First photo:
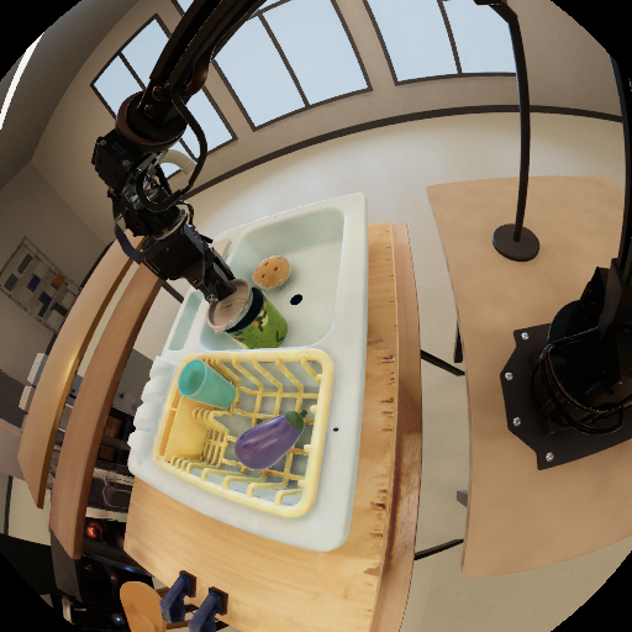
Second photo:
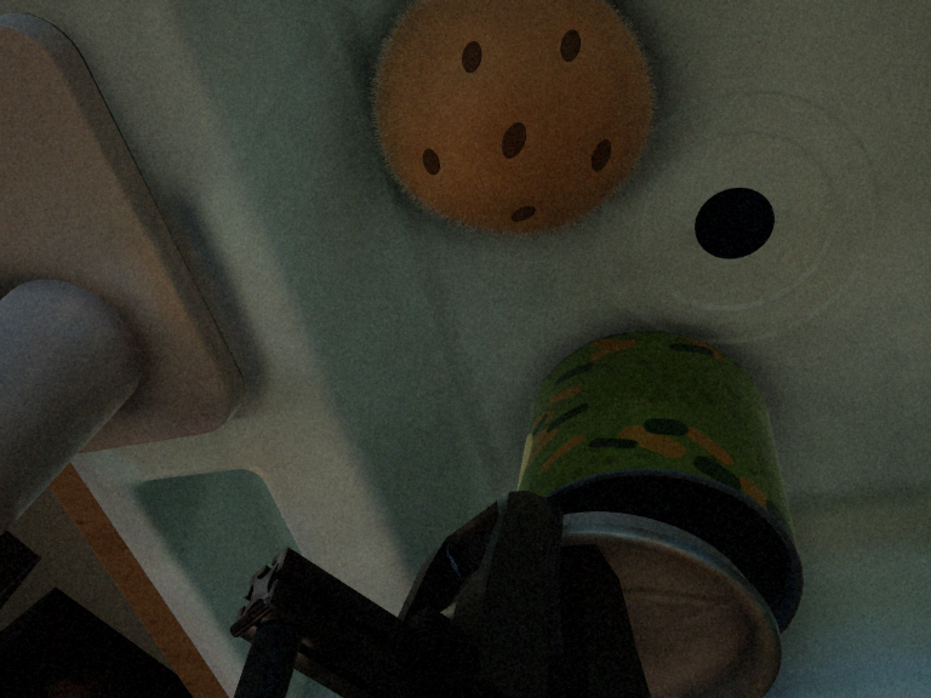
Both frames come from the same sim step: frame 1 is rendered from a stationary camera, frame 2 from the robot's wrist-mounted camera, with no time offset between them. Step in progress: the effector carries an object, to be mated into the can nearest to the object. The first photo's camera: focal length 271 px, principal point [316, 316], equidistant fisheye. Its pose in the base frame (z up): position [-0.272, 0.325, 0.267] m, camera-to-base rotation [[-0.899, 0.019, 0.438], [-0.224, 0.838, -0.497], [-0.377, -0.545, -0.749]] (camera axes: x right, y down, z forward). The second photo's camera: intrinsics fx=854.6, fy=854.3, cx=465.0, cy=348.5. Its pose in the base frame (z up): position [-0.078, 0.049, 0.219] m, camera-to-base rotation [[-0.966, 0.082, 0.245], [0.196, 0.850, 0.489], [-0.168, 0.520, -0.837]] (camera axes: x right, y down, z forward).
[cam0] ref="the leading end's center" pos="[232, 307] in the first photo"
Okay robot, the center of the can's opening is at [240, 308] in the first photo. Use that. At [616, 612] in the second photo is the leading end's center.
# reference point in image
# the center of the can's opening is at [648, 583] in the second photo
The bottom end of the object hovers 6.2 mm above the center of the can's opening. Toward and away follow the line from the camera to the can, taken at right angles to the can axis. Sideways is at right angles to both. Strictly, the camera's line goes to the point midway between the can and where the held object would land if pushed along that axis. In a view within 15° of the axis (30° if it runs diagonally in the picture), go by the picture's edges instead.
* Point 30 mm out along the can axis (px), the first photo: [224, 292]
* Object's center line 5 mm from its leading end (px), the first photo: [229, 304]
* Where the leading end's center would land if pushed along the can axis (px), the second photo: [617, 590]
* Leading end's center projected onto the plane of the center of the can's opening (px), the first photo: [235, 310]
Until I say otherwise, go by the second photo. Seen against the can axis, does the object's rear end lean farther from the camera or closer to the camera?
Farther
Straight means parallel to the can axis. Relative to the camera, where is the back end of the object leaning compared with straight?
Away from the camera
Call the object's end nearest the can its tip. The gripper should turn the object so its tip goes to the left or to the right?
So the tip goes to the left.
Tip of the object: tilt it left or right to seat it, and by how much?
Left by 3°
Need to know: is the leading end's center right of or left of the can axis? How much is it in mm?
Left, 6.8 mm
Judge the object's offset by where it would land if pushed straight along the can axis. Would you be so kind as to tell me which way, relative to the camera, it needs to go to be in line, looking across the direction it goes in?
Toward the camera
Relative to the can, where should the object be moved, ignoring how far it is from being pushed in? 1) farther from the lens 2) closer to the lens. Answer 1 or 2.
2
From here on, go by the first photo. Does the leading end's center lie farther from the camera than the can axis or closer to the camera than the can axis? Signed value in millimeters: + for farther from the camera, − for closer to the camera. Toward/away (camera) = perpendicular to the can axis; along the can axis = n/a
4.9
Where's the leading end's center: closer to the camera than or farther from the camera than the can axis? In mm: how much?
Farther, 4.9 mm
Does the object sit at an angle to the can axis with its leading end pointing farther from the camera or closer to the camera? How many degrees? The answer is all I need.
Closer, 1 degree
